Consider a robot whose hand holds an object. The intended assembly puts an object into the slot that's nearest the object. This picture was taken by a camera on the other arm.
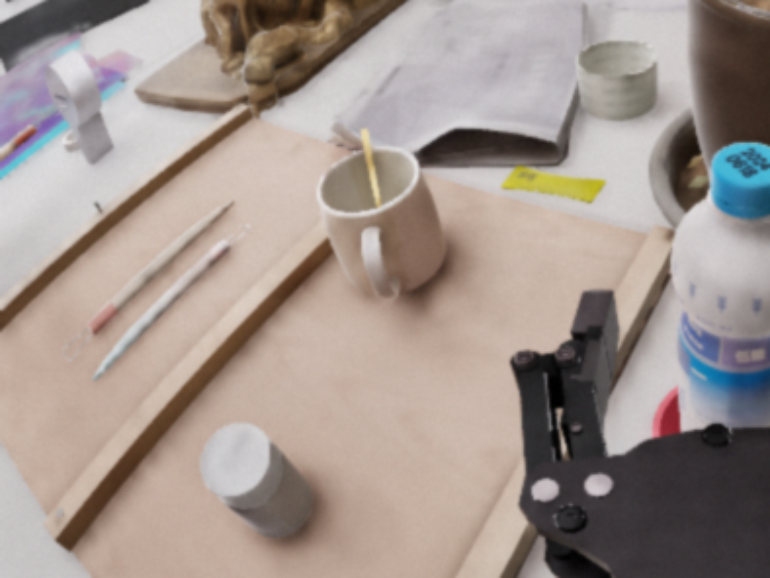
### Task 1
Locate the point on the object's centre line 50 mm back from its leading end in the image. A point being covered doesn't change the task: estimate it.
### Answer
(33, 129)
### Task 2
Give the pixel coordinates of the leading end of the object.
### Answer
(62, 106)
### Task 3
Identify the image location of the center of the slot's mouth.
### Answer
(60, 97)
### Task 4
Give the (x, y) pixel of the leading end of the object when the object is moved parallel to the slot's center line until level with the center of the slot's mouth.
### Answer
(63, 105)
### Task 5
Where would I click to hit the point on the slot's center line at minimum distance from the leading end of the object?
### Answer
(59, 98)
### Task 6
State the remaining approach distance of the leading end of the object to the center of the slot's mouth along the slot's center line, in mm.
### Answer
Hard to tell from this far: roughly 0 to 38 mm. A closer look would help.
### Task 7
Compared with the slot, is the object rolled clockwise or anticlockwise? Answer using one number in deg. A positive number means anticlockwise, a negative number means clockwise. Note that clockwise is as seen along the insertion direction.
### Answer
6
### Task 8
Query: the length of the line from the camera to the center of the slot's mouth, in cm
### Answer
90.5 cm
